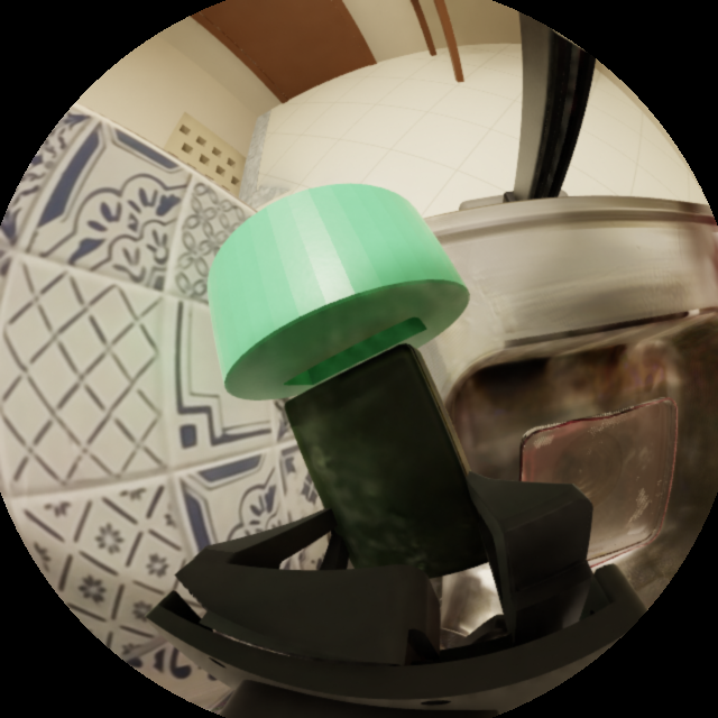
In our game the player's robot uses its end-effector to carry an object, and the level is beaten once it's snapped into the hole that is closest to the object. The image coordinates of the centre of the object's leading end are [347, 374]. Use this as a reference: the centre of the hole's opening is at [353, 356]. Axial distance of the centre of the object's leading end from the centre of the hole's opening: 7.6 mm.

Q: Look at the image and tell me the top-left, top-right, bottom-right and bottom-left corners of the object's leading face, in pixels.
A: [278, 402], [403, 338], [415, 346], [308, 398]
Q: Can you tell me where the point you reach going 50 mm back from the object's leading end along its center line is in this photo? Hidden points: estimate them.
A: [388, 473]
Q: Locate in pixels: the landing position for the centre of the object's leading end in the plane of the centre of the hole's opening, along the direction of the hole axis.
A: [341, 359]
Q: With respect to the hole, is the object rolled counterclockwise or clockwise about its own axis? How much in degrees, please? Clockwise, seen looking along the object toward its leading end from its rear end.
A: 0°
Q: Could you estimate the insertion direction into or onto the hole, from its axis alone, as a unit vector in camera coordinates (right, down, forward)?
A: [-0.36, -0.90, 0.22]
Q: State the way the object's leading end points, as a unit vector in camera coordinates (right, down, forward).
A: [-0.38, -0.90, 0.23]
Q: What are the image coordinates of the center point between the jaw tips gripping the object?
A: [404, 500]
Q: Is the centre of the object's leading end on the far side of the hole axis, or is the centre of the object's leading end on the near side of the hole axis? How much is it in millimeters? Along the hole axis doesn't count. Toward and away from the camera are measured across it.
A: Unclear from this view: probably between 10.0 mm to the near side and 0.0 mm. I'd look again from closer, or from another side.
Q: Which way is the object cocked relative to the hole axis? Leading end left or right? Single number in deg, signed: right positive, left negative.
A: -1
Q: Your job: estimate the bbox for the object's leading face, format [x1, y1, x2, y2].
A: [278, 338, 415, 402]
